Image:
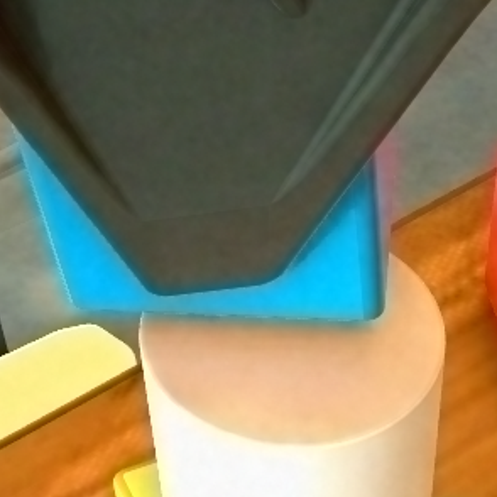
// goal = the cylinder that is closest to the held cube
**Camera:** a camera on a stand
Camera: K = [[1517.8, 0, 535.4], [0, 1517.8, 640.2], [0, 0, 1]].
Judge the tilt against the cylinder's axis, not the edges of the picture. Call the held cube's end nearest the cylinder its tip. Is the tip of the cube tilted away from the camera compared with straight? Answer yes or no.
yes
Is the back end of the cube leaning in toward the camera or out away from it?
toward
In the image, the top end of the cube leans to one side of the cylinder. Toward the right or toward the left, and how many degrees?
Toward the left, 4°
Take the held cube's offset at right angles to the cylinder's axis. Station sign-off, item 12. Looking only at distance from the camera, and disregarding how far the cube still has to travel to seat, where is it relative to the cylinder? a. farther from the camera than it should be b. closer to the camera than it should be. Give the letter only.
a
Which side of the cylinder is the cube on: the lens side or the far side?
the far side
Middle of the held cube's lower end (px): (241, 202)
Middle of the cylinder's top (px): (294, 329)
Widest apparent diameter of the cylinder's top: 307 px
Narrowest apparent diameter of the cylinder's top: 225 px
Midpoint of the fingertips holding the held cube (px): (243, 144)
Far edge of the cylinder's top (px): (288, 221)
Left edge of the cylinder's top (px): (137, 331)
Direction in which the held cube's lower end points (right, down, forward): [-0.04, 0.49, 0.87]
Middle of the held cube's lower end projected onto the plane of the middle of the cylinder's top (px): (243, 229)
